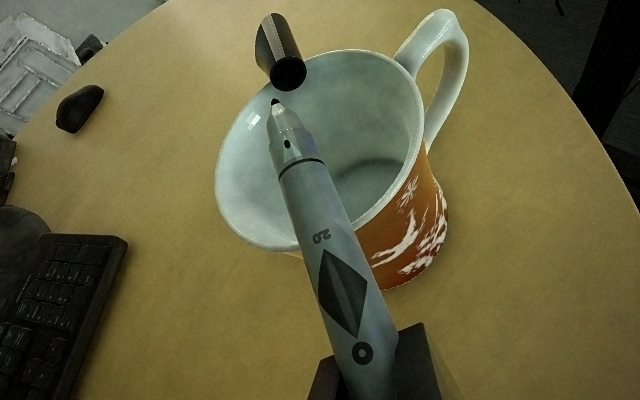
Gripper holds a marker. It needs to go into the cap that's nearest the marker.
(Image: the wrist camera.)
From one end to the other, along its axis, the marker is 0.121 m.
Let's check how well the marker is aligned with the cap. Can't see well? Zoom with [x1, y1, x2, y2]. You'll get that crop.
[170, 0, 350, 180]
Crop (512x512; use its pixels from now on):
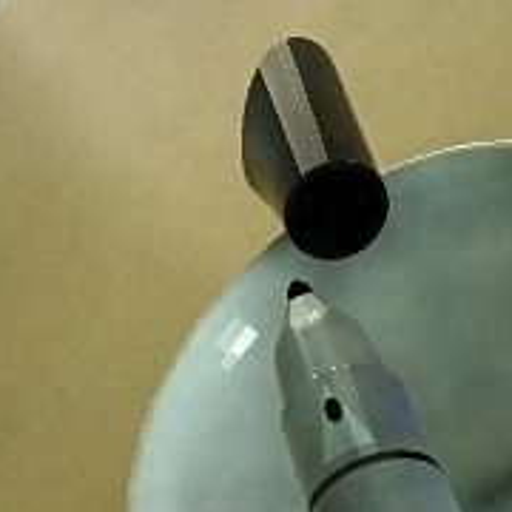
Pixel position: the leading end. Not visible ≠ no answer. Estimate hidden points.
[293, 276]
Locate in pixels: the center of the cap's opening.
[337, 212]
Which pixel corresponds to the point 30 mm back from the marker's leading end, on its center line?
[359, 452]
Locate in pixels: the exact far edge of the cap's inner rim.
[351, 251]
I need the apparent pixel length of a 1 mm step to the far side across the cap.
6.1
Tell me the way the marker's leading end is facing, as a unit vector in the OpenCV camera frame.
[-0.32, -0.82, 0.48]
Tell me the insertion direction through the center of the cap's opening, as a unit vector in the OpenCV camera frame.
[-0.30, -0.79, 0.54]
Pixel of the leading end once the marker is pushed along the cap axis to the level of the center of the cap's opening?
[263, 189]
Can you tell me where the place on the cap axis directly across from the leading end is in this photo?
[373, 297]
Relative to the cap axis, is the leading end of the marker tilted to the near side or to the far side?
Near side
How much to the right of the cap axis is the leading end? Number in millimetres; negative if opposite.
-8.8
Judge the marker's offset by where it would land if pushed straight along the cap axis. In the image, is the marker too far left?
Yes
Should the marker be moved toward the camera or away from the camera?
away from the camera
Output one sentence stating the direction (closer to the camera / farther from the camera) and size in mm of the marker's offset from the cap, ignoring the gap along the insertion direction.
The marker is 7.6 mm closer to the camera.
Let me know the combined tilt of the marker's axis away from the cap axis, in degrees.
4 degrees
